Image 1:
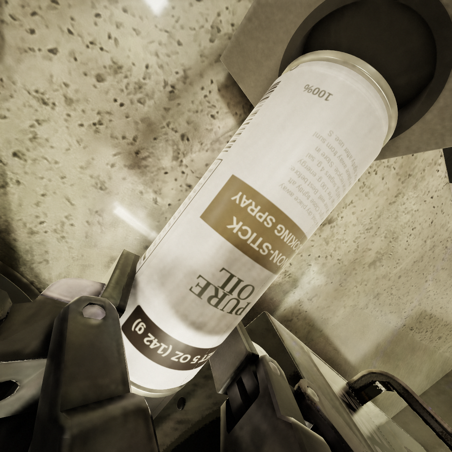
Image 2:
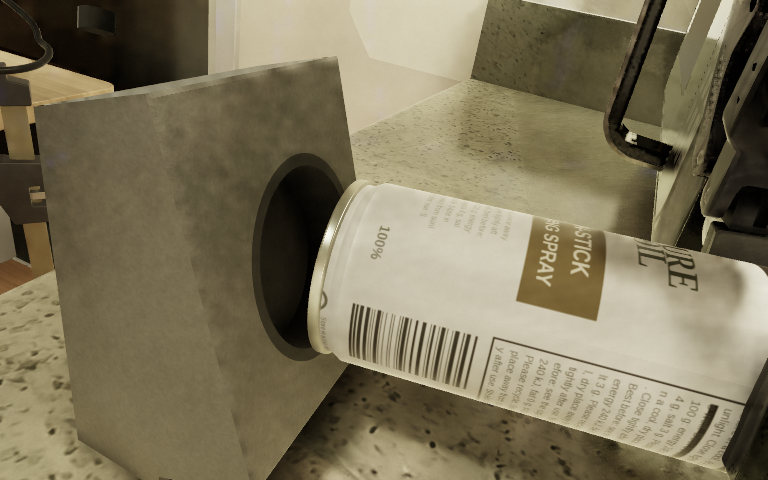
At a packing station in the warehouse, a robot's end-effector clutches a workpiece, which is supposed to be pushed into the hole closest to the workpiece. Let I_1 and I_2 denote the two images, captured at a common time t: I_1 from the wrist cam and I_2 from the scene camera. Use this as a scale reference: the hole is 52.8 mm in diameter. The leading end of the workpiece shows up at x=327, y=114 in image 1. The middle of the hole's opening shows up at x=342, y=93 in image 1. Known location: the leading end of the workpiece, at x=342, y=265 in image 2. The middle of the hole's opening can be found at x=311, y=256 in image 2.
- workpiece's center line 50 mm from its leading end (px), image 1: x=254, y=206
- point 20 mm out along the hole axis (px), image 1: x=320, y=126
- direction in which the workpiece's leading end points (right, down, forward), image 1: [0.62, -0.78, -0.07]
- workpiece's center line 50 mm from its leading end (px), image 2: x=513, y=309
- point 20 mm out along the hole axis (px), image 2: x=375, y=257
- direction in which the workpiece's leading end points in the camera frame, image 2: [-0.95, -0.23, 0.20]
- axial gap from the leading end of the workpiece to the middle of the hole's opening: 0.008 m
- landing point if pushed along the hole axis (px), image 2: x=316, y=264
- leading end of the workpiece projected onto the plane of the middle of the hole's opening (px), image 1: x=336, y=101

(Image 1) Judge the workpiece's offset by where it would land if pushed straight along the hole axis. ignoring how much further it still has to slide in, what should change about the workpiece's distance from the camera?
make it closer

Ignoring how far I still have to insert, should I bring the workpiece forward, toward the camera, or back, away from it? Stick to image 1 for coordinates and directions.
I should bring it forward.

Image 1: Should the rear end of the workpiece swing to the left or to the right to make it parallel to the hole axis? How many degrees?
right, 5°

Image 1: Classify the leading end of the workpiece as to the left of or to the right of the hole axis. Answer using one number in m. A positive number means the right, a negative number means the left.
0.000

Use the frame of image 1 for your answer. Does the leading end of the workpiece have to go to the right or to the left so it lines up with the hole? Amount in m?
0.000 m

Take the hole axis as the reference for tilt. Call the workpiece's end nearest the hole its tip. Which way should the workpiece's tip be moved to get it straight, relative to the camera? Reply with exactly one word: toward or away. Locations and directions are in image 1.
away
